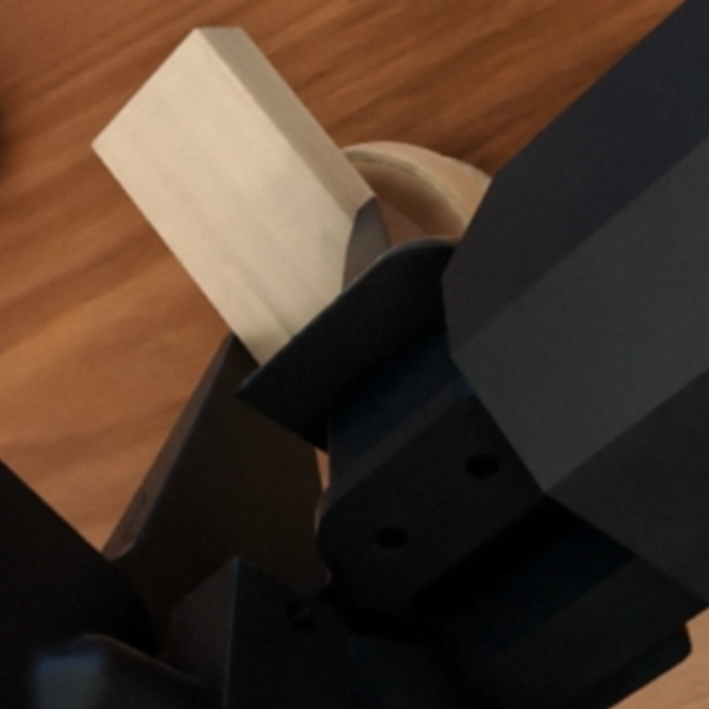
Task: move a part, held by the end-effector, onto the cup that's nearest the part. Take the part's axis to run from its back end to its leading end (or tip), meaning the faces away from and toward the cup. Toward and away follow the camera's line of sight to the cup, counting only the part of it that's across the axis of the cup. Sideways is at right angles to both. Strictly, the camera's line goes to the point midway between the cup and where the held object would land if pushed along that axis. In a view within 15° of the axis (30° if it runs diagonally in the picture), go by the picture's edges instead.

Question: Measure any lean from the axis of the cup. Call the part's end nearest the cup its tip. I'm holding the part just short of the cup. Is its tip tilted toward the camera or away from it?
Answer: Toward the camera.

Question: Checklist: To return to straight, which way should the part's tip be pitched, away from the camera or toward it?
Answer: The tip should be pitched 10° away from the camera.

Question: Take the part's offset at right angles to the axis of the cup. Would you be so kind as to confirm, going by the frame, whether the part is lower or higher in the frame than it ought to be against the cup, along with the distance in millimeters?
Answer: Higher, 0.6 mm

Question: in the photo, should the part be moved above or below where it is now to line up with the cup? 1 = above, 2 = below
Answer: 2

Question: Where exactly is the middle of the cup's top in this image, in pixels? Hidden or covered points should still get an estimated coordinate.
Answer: x=358, y=283

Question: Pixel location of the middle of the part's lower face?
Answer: x=347, y=284

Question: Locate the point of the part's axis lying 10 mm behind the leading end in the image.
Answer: x=320, y=295

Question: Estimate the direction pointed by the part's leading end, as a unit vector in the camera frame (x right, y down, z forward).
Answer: [0.40, -0.15, 0.90]

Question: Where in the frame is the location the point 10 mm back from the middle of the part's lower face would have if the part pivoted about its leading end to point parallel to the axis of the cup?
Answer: x=329, y=291

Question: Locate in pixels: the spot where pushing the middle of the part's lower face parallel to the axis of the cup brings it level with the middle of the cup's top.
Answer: x=358, y=279

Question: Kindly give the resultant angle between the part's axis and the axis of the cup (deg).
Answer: 10
